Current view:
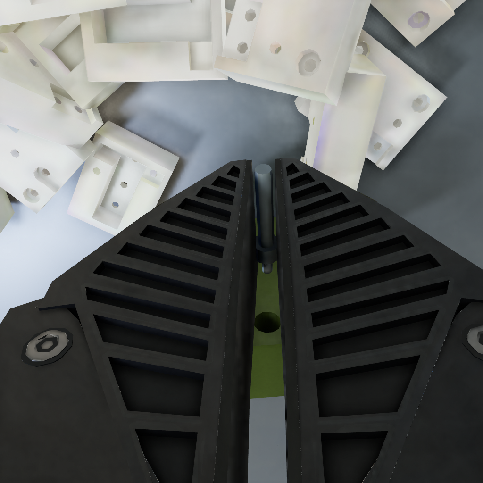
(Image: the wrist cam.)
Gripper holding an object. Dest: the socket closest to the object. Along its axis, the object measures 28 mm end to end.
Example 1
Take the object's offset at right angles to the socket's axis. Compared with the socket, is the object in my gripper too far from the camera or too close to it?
It's too close to the camera.

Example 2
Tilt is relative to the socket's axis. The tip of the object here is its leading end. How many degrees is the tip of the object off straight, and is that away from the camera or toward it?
9°, away from the camera

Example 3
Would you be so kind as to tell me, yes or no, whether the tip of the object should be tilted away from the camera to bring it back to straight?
No

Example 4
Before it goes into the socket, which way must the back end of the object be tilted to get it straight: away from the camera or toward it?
The back end must be tilted 9° away from the camera.
